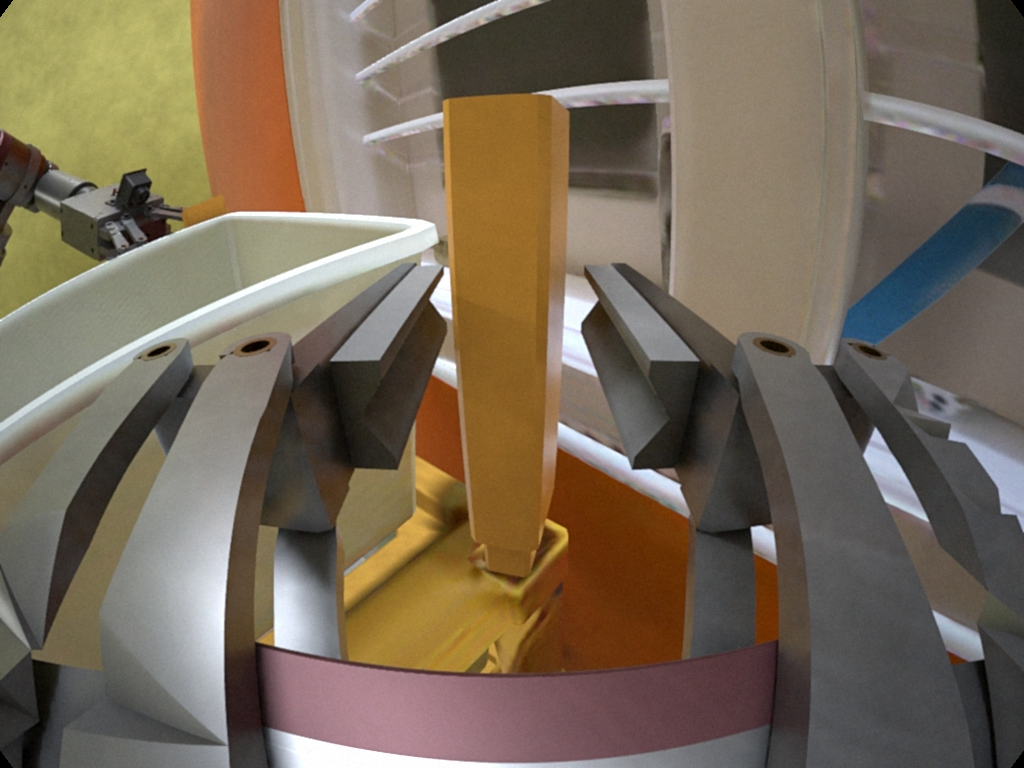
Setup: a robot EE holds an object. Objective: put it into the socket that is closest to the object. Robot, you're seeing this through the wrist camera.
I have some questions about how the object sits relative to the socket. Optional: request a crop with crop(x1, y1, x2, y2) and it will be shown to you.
crop(350, 330, 710, 690)
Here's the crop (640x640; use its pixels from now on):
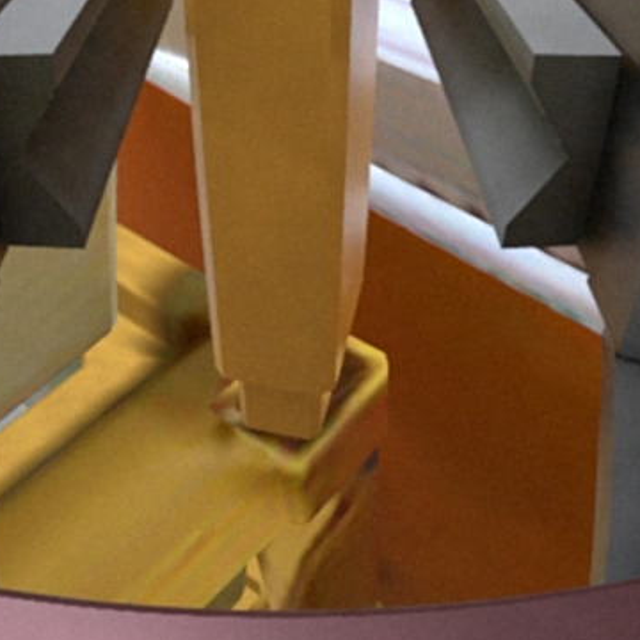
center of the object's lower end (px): (293, 385)
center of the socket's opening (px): (298, 384)
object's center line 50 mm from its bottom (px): (292, 195)
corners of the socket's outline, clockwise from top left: (227, 405), (306, 330), (366, 362), (288, 444)
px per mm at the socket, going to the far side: 3.5
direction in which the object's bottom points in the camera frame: [0.01, 0.87, 0.49]
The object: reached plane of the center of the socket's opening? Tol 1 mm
no
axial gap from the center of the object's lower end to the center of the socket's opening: 6.3 mm
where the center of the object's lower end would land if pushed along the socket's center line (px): (295, 402)
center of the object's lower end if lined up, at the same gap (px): (295, 366)
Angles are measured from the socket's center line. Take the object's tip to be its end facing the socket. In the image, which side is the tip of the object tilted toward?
Left
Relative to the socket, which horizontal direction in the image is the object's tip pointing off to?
Left
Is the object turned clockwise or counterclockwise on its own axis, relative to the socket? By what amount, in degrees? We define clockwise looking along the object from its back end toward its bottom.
counterclockwise, 26°
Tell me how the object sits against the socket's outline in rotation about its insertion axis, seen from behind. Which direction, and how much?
Counterclockwise, 26 degrees
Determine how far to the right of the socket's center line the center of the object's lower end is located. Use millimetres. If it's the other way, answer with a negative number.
-1.0
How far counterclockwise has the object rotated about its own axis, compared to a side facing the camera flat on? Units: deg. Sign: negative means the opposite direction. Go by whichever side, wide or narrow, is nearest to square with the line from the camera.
-14
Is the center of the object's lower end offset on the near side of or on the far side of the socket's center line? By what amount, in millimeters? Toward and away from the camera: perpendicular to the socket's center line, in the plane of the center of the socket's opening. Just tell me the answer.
near side, 5.0 mm
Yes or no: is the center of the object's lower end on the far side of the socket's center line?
no
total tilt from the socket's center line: 5°
